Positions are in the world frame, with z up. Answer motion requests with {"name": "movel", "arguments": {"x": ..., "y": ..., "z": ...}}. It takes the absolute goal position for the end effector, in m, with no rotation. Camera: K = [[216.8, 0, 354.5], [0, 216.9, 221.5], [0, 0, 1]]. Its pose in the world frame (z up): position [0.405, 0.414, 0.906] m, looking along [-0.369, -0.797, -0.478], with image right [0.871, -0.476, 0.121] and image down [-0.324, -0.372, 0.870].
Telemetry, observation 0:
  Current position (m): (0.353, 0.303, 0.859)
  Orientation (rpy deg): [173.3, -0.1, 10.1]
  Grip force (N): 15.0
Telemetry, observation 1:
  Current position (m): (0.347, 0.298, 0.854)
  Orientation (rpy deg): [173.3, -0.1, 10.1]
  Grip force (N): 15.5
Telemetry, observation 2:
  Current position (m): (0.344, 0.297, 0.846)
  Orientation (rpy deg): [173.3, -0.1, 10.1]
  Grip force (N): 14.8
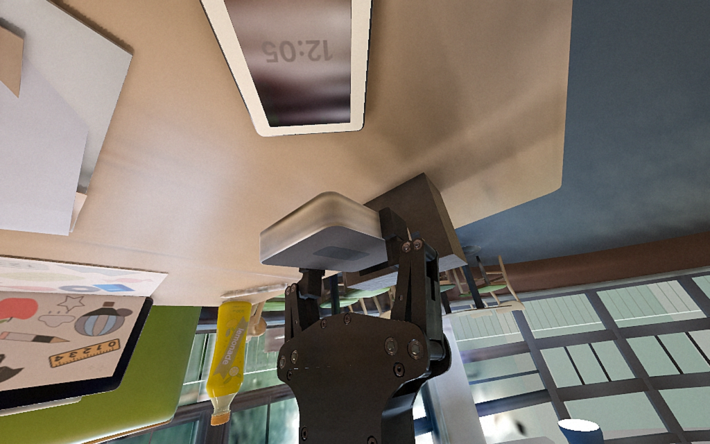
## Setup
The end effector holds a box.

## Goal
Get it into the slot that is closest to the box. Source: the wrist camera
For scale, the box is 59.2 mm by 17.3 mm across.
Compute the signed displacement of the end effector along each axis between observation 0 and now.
(-0.009, -0.006, -0.013)

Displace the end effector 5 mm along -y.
{"name": "movel", "arguments": {"x": 0.344, "y": 0.292, "z": 0.846}}
